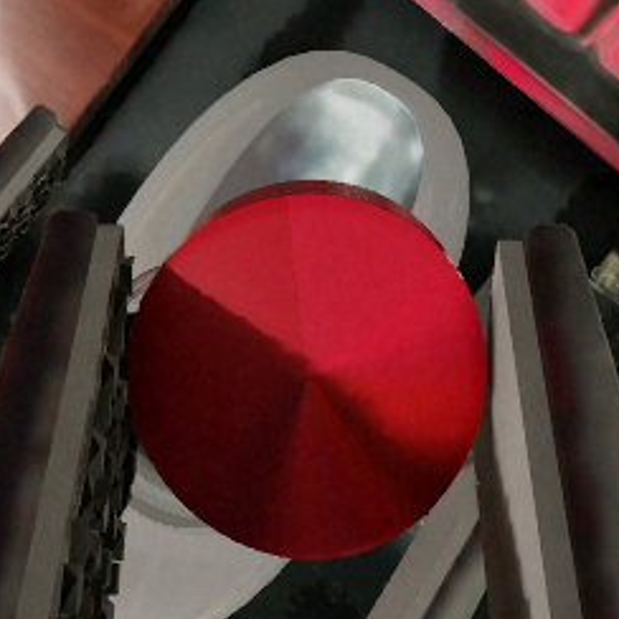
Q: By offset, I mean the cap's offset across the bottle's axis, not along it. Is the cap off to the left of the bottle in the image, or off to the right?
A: It's off to the right.
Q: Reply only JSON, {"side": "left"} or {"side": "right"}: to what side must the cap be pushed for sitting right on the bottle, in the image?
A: {"side": "left"}
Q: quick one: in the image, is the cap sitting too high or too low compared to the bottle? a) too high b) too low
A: a
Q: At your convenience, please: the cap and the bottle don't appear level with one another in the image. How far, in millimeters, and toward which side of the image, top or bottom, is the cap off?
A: Toward the top, 7.7 mm
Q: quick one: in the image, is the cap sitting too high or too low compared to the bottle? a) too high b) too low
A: a
